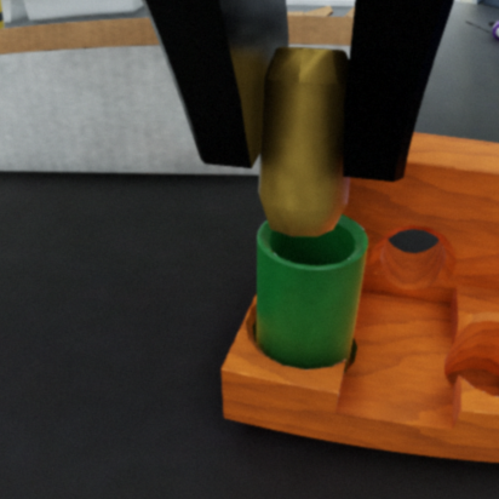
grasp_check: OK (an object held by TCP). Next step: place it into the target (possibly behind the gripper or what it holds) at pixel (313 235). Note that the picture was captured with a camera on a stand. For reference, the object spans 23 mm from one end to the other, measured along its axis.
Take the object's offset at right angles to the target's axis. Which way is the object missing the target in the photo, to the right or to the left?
It's missing it to the left.
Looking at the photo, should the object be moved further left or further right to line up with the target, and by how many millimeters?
Further right, 2 mm
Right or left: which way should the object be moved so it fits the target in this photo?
right
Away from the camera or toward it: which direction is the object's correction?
Away from the camera.
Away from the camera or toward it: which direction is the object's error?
Toward the camera.
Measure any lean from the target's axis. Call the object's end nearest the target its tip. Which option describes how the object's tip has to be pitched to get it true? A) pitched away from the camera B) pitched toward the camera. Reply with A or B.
A
